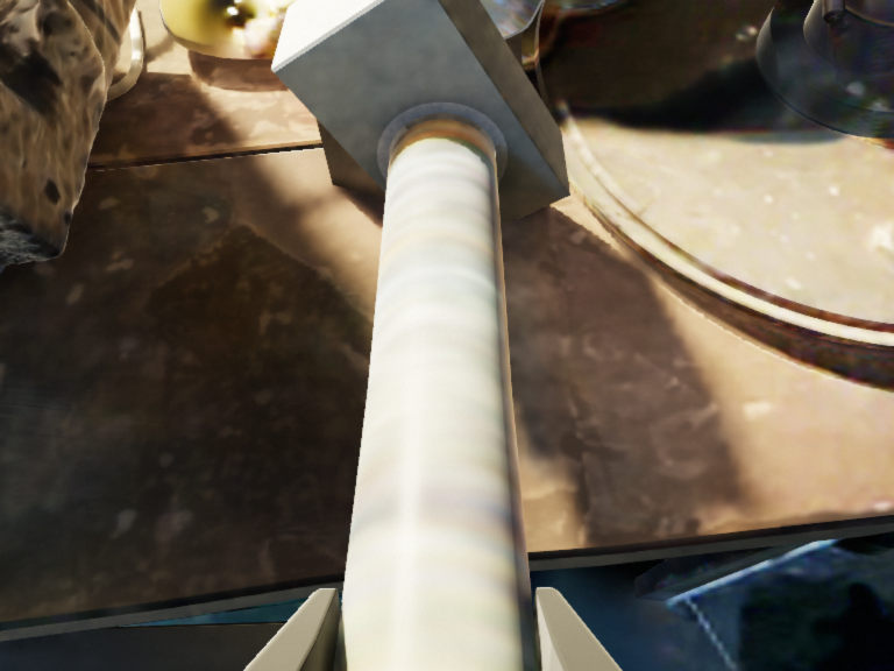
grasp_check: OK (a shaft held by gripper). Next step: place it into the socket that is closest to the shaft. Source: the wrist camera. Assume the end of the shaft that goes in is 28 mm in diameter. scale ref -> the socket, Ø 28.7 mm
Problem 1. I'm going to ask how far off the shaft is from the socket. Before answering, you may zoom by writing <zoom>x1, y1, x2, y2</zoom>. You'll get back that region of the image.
<zoom>90, 0, 630, 540</zoom>
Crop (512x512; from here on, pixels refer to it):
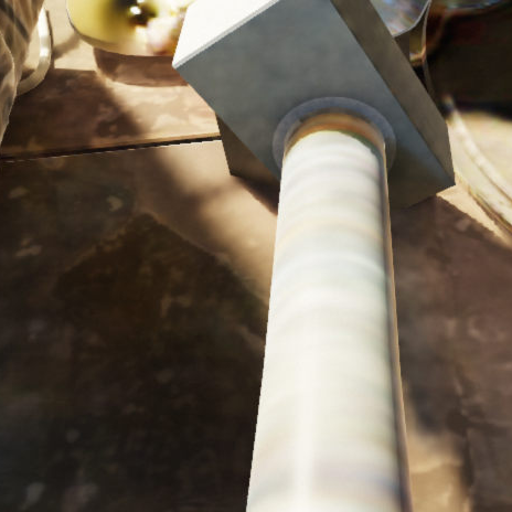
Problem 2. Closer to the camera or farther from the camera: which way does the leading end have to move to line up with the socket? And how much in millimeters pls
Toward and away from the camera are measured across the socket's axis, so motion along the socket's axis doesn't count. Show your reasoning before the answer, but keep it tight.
Leading end at x=334, y=157, socket at x=334, y=150
Gap along the axis ≈ 5.9 mm
Pushed straight in, it lands at x=334, y=144
Its miss has a component of 6.2 px closer to the camera
Scale that way ≈ 2.85 px/mm
Offset = 6.2 / 2.85 = 2.2 mm
Final answer: 2.2 mm farther
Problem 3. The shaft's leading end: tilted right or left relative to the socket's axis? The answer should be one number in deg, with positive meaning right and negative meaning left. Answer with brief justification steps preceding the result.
Leading end at x=334, y=157
50 mm back along its center line: x=333, y=279
If it were straight, that would be at x=331, y=297
The difference has a component of 0.8 px right
At about 4.37 px/mm, that's 0.8 / 4.37 = 0.2 mm
Its tail end leans asin(0.2 / 50) = 0° that way
Final answer: 0
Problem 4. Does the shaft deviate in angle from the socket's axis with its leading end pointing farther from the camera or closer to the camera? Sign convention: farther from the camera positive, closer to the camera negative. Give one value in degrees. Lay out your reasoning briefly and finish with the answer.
Leading end at x=334, y=157
50 mm back along its center line: x=333, y=279
If it were straight, that would be at x=331, y=297
The difference has a component of 16.8 px closer to the camera
At about 2.81 px/mm, that's 16.8 / 2.81 = 6.0 mm
Its tail end leans asin(6.0 / 50) = 7° that way, so its leading end points farther from the camera
Final answer: 7
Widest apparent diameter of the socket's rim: 101 px
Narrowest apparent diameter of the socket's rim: 81 px
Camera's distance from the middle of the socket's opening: 20.1 cm
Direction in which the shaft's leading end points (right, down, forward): [0.00, -0.71, 0.70]
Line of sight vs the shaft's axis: 32 deg
